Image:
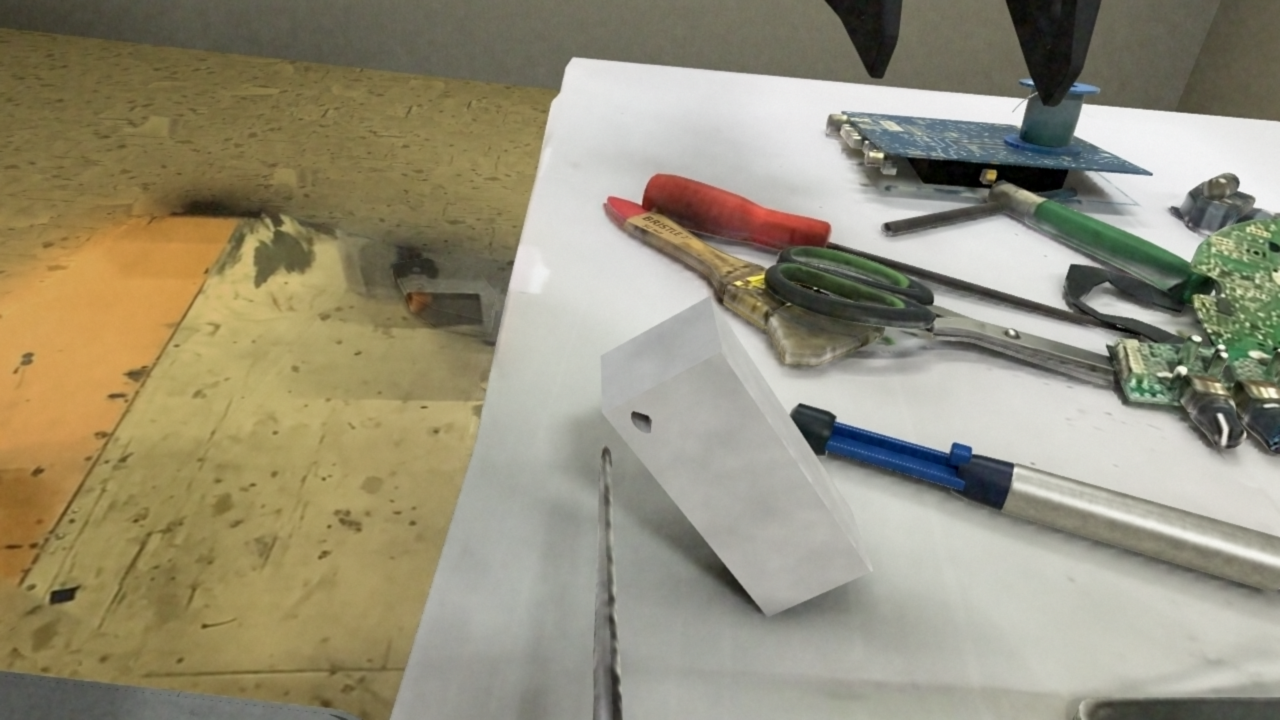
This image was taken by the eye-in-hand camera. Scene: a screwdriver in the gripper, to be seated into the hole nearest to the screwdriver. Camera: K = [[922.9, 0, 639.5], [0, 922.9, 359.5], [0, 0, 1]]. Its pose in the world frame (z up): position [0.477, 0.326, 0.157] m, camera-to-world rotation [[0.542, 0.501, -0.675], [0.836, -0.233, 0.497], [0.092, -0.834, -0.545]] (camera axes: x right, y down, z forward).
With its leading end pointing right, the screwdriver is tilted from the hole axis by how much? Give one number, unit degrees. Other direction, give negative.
+1

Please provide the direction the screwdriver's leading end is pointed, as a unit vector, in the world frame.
[-0.85, 0.52, -0.04]

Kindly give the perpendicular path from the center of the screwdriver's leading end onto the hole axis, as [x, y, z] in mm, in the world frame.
[4.5, 7.8, 0.5]

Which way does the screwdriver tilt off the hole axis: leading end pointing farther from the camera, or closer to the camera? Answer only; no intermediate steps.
Farther
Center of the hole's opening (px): (642, 421)
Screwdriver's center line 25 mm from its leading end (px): (606, 518)
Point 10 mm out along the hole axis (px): (644, 447)
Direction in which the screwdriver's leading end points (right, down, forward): [-0.03, -0.51, 0.86]

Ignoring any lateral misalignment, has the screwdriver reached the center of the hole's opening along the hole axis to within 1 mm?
No
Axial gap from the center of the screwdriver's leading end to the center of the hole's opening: 10.2 mm
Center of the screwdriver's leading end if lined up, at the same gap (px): (644, 447)
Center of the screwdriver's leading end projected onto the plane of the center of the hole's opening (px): (605, 421)
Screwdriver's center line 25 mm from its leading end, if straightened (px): (608, 522)
